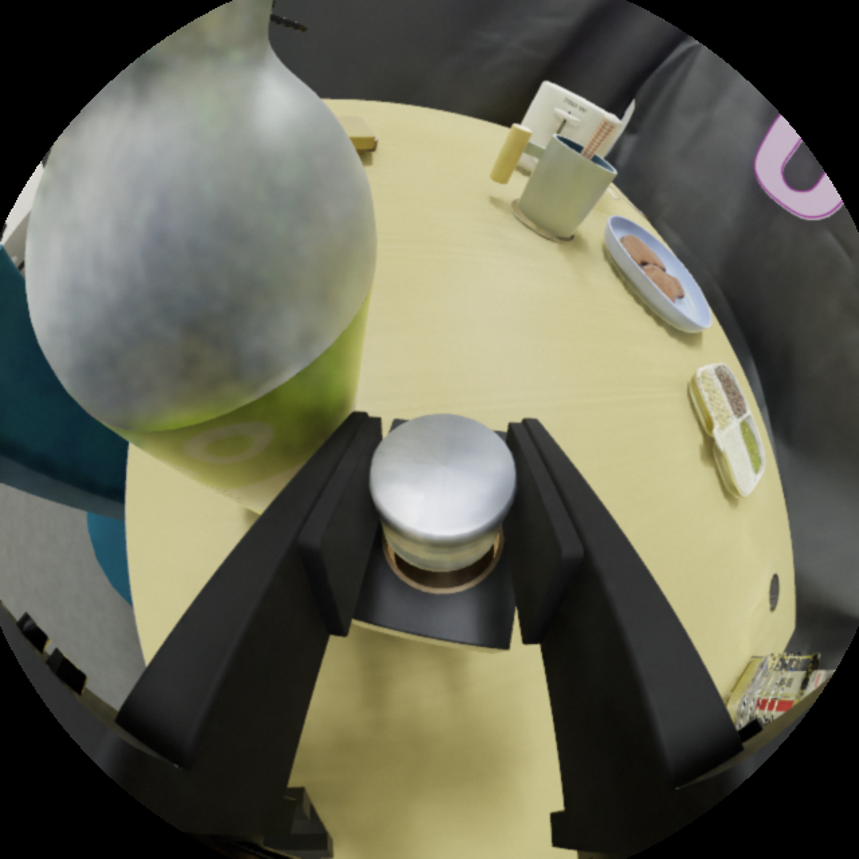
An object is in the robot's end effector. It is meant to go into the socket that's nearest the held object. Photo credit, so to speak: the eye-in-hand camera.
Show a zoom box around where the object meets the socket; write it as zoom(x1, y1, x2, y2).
zoom(260, 420, 520, 680)
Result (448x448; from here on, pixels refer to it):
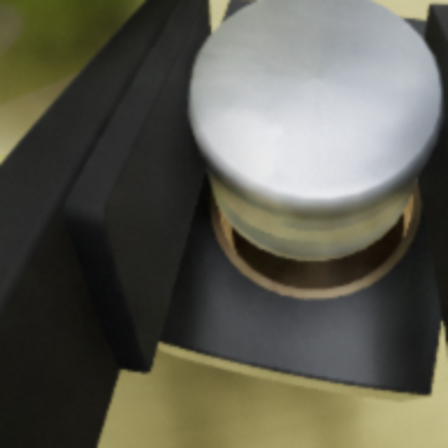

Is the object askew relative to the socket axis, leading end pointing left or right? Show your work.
Leading end at [312, 165]
20 mm back along its center line: [316, 91]
If it were straight, that would be at [305, 89]
The difference has a component of 10.5 px right
At about 8.94 px/mm, that's 10.5 / 8.94 = 1.2 mm
Its back end leans asin(1.2 / 20) = 3° that way, so its leading end points left
Answer: Left

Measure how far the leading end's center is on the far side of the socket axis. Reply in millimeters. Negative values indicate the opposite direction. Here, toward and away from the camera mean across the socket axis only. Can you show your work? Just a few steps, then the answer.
Leading end at [312, 165], socket at [315, 196]
Gap along the axis ≈ 15.8 mm
Pushed straight in, it lands at [315, 205]
Its miss has a component of 9.1 px closer to the camera
Scale that way ≈ 5.45 px/mm
Offset = 9.1 / 5.45 = 1.7 mm
Answer: -1.7
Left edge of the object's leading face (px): [210, 170]
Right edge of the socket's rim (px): [411, 186]
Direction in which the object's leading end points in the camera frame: [0.01, 0.64, 0.77]
